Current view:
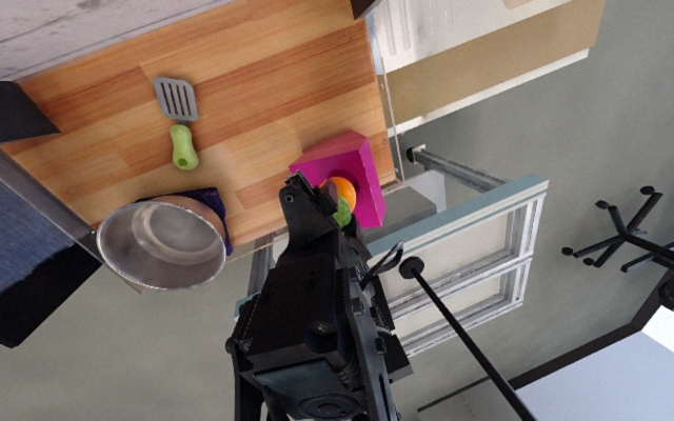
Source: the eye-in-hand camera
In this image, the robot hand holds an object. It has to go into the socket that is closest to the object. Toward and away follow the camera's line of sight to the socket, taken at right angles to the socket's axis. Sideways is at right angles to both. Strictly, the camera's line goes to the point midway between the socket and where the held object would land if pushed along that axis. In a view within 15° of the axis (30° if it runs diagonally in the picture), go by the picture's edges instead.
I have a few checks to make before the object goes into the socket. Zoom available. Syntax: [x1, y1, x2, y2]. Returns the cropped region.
[280, 130, 390, 240]
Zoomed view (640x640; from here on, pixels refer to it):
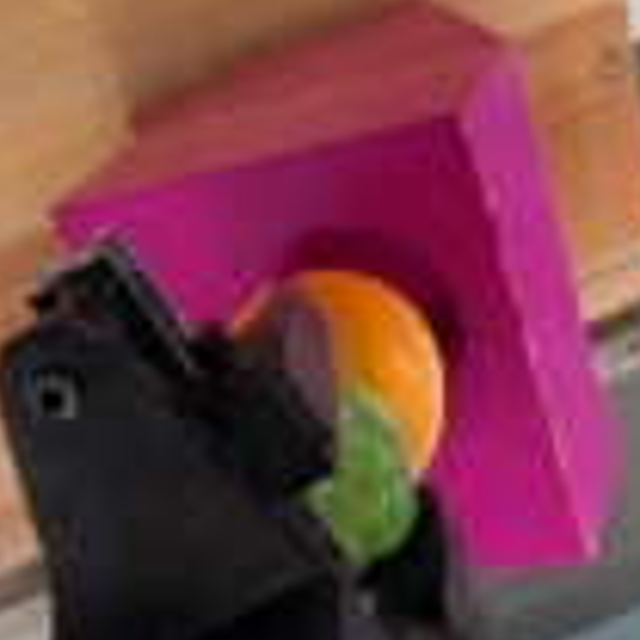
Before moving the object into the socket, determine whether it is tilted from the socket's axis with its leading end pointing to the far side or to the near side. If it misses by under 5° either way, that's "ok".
Far side
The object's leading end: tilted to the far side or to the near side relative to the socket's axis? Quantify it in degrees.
Far side, 12°
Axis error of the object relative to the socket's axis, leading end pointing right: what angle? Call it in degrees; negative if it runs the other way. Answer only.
-11
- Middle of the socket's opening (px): [359, 328]
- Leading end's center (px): [331, 370]
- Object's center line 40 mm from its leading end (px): [318, 490]
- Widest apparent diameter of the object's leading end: 216 px
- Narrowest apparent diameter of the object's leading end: 194 px
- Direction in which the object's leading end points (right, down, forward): [0.05, -0.50, 0.86]
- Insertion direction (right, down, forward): [0.30, -0.56, 0.77]
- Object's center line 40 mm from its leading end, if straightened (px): [251, 505]
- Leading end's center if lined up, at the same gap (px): [335, 369]
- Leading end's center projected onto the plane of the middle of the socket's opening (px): [356, 328]
